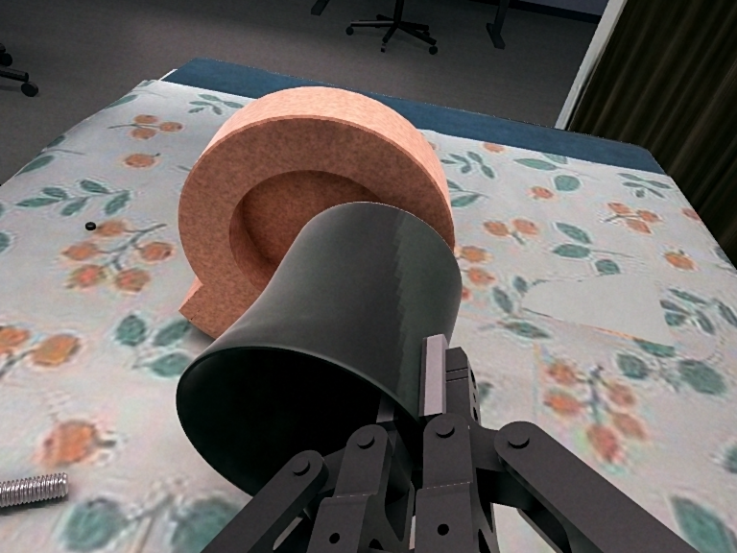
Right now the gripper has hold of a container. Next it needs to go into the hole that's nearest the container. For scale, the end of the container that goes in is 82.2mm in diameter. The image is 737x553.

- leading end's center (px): (374, 278)
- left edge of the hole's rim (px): (228, 236)
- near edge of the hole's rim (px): (323, 171)
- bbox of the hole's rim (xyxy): [229, 170, 403, 312]
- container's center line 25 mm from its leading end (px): (360, 311)
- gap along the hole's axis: 14 mm
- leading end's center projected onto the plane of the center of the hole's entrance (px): (376, 260)

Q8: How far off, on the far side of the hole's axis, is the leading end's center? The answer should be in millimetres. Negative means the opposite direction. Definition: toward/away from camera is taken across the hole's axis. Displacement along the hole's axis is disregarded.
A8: 2

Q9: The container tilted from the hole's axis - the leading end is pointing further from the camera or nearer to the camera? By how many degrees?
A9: further, 1 deg

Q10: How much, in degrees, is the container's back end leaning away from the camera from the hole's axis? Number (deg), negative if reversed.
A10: -1

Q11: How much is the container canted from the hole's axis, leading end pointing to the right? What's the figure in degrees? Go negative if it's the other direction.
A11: 12

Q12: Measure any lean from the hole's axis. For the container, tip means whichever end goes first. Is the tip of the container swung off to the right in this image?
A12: Yes.
